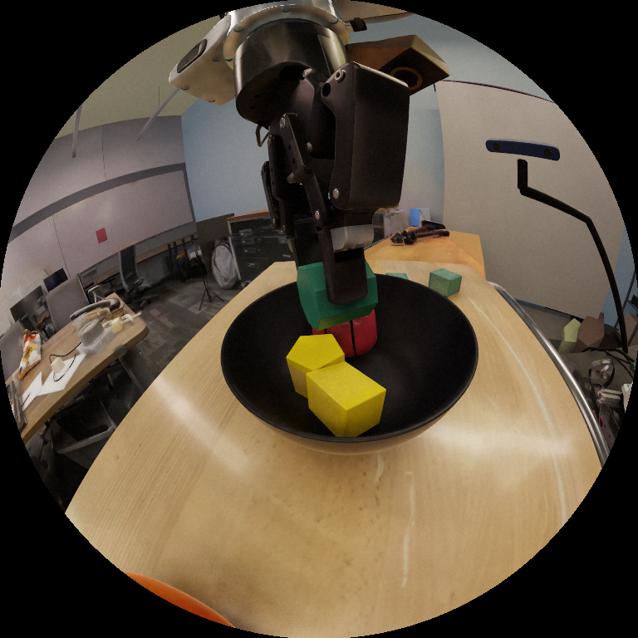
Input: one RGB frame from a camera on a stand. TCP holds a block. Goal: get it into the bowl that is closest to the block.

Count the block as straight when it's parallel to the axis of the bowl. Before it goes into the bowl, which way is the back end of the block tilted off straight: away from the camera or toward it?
The back end is tilted 9.9° away from the camera.
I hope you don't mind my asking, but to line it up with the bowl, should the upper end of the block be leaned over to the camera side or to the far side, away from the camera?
Camera side
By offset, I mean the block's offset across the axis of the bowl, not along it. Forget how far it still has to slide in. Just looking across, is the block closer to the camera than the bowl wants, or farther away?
closer
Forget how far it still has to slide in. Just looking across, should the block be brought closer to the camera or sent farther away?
farther away
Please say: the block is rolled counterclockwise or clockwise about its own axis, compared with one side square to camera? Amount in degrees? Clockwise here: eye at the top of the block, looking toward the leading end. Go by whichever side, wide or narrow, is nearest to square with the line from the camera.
Counterclockwise, 22.7 degrees
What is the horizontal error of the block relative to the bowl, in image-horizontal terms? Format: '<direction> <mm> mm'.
left 6 mm
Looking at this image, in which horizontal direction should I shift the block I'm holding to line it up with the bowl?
To the right.
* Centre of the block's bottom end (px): (339, 318)
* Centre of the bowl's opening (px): (348, 320)
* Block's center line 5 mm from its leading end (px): (338, 311)
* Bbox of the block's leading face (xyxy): [307, 307, 371, 332]
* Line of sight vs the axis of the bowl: 56.8 degrees
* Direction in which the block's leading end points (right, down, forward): [0.16, 0.91, 0.37]
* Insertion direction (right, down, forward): [0.10, 0.84, 0.53]
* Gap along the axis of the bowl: 4 mm
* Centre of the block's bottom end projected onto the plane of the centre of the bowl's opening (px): (339, 324)
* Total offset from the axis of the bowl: 7 mm
